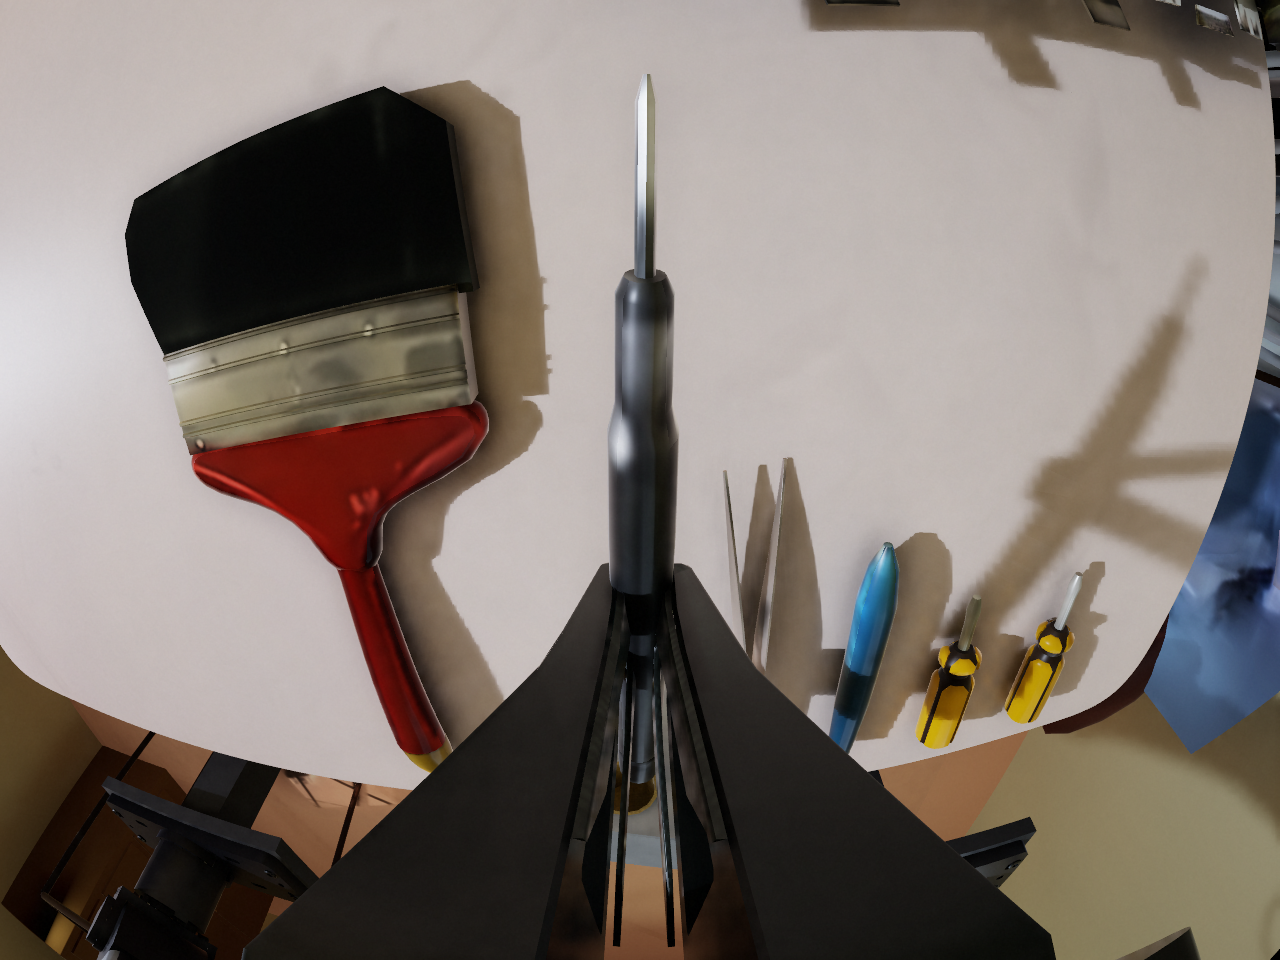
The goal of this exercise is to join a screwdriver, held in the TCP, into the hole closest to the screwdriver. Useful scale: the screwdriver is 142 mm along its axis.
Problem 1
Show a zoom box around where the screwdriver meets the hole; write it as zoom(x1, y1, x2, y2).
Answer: zoom(550, 600, 790, 840)
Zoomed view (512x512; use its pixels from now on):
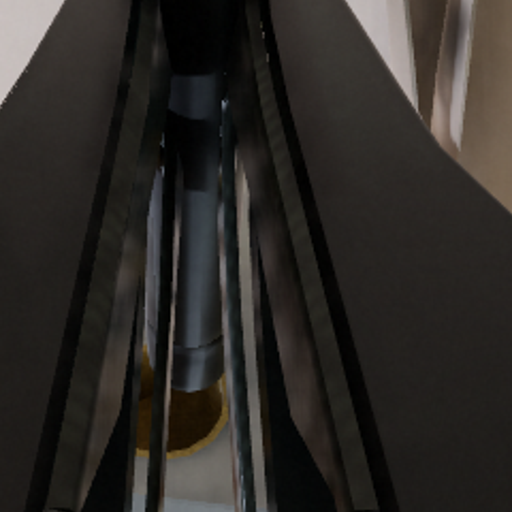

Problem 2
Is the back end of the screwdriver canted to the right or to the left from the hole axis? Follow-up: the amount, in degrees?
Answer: 2° right

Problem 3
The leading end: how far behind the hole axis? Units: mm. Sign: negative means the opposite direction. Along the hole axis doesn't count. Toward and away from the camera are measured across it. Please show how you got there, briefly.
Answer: Leading end at (189,353), hole at (163,399)
Gap along the axis ≈ 6.4 mm
Pushed straight in, it lands at (192,382)
Its miss has a component of 13.8 px away from the viewer
Scale that way ≈ 6.46 px/mm
Offset = 13.8 / 6.46 = 2.1 mm
Answer: 2.1

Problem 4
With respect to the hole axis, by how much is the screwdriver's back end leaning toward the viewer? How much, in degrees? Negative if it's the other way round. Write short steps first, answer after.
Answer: If it were straight, the screwdriver would be seen about 36° from end-on
It's seen about 24° from end-on
Its back end leans 36 - 24 = 12° toward the viewer, so its leading end points away from the viewer
Answer: 12

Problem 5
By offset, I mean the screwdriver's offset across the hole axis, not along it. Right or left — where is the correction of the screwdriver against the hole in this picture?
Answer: Left

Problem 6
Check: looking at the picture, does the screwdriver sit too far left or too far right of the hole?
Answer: Too far right

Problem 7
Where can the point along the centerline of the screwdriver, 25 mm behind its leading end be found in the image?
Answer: (190,257)

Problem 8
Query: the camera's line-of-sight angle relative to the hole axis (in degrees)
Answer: 34

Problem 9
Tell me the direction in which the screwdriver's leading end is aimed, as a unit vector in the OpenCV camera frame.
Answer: [-0.01, 0.79, 0.61]
